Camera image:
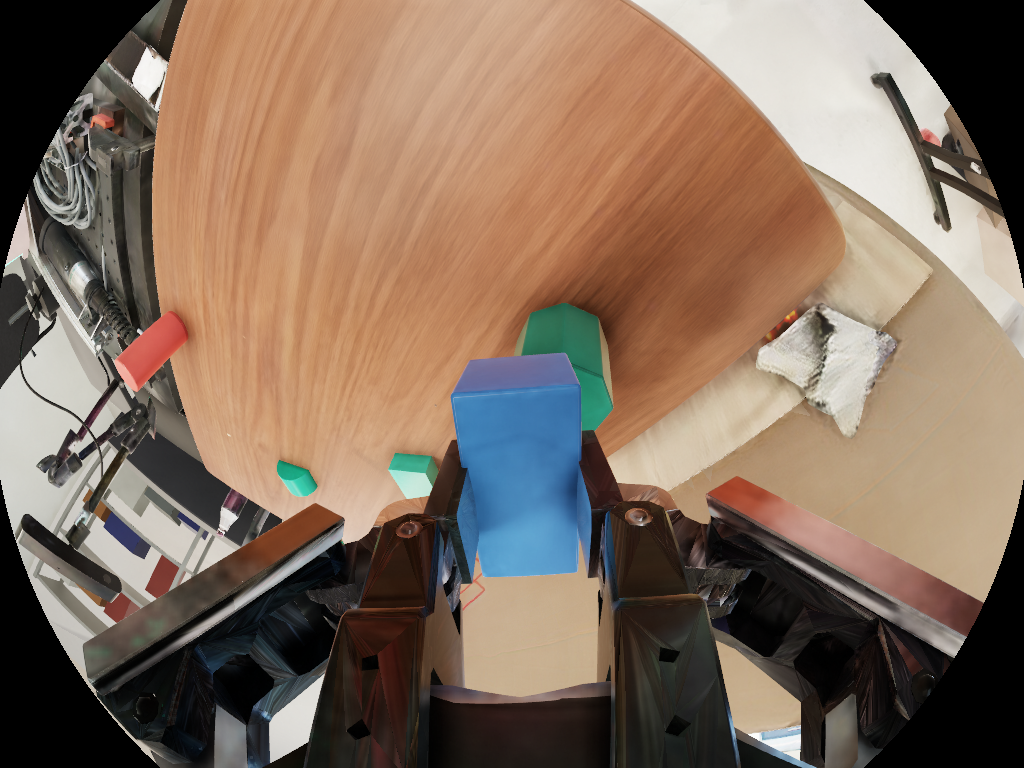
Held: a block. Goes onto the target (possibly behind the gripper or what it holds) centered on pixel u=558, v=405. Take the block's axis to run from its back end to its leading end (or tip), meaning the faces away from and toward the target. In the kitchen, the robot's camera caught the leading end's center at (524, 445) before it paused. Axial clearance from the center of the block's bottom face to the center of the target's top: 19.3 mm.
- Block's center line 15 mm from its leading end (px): (524, 470)
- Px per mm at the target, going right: 2.8
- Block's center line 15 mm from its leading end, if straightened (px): (517, 484)
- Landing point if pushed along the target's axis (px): (531, 403)
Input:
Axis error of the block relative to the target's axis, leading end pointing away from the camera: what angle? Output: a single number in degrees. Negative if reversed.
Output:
+23
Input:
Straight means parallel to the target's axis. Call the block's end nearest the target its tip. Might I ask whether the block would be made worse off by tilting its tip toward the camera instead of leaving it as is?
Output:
No
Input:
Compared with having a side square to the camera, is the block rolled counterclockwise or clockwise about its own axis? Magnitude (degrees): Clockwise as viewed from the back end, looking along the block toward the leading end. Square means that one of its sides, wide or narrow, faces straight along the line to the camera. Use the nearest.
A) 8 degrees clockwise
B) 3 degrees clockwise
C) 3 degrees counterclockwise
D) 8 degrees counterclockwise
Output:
C
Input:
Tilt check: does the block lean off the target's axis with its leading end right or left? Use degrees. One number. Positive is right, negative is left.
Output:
-6
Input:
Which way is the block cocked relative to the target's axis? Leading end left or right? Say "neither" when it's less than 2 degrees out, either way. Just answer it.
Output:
Left
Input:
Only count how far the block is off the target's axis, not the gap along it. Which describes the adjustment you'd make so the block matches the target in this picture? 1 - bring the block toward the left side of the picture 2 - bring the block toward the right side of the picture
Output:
2
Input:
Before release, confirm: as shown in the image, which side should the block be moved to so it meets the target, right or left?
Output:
Right
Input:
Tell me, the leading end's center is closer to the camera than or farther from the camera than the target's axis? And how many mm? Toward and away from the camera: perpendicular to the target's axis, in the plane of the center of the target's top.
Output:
0.7 mm farther
